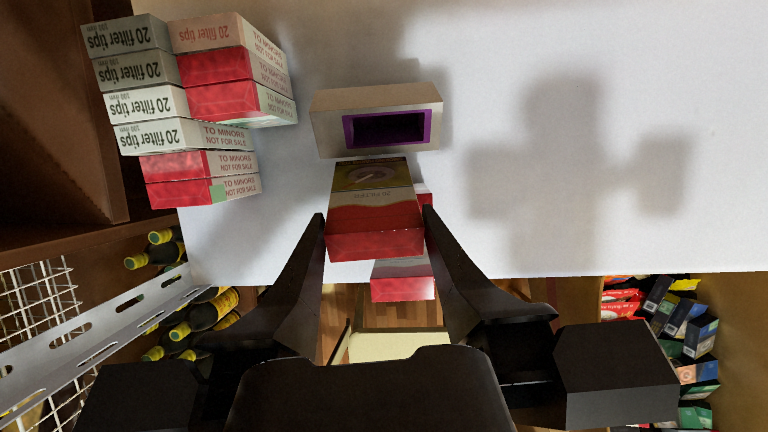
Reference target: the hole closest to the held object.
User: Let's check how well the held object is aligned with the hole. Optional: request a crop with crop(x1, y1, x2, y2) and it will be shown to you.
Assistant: crop(280, 30, 550, 300)
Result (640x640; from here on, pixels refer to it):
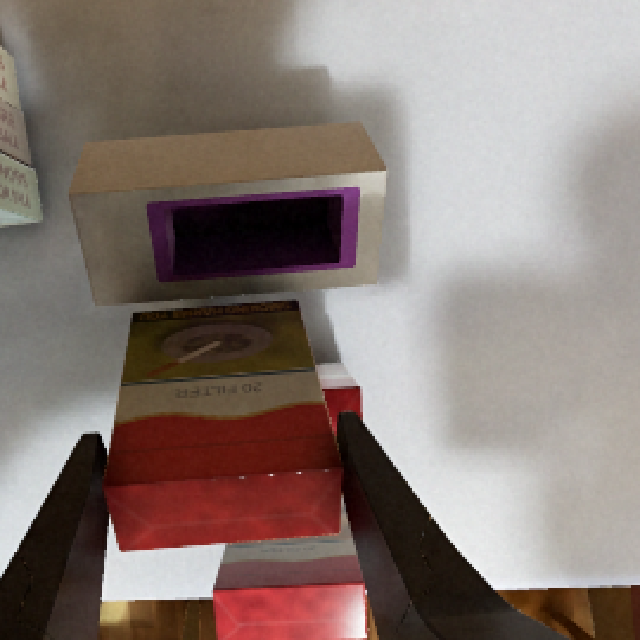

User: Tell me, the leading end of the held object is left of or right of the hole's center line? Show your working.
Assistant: Leading end at [217, 334], hole at [255, 236]
Gap along the axis ≈ 10.5 mm
Pushed straight in, it lands at [217, 318]
Its miss has a component of 45.3 px left
Scale that way ≈ 2.95 px/mm
Offset = 45.3 / 2.95 = 15.4 mm
Answer: Left

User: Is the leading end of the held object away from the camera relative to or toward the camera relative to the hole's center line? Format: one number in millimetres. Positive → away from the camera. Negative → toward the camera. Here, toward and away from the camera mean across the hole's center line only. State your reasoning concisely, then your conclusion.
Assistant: Leading end at [217, 334], hole at [255, 236]
Gap along the axis ≈ 10.5 mm
Pushed straight in, it lands at [217, 318]
Its miss has a component of 77.2 px away from the camera
Scale that way ≈ 2.65 px/mm
Offset = 77.2 / 2.65 = 29.1 mm
Answer: 29.1

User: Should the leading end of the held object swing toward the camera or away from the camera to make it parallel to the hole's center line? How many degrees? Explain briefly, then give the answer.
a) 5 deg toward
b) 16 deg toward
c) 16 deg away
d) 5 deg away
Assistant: If it were straight, the held object would be seen about 34° from end-on
It's seen about 29° from end-on
Its rear end leans 34 - 29 = 5° toward the camera, so its leading end points away from the camera
Answer: a

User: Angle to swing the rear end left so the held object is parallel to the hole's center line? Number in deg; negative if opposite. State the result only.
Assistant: 0

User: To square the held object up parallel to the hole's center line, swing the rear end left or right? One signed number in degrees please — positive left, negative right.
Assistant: 0
